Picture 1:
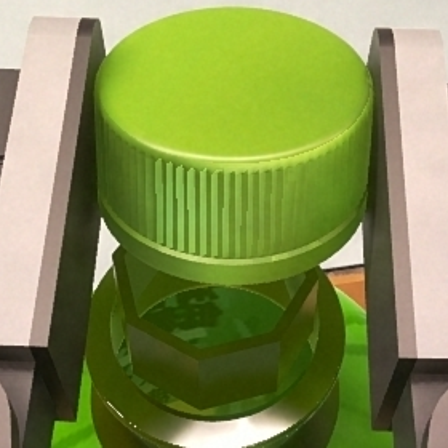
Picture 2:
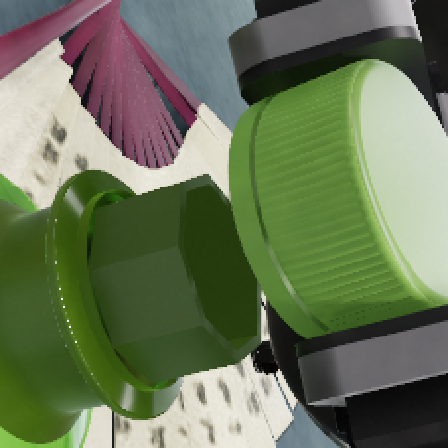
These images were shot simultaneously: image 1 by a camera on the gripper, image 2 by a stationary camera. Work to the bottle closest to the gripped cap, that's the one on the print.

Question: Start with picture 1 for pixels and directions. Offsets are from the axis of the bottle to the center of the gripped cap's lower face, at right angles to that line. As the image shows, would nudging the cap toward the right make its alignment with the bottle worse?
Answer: Yes
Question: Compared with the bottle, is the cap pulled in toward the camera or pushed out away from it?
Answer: Pushed out
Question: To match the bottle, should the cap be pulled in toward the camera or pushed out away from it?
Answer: Pulled in
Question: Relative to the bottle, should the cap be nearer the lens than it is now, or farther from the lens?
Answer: Nearer
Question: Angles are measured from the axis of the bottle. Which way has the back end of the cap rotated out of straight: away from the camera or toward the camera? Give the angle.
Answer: Away from the camera, 12°
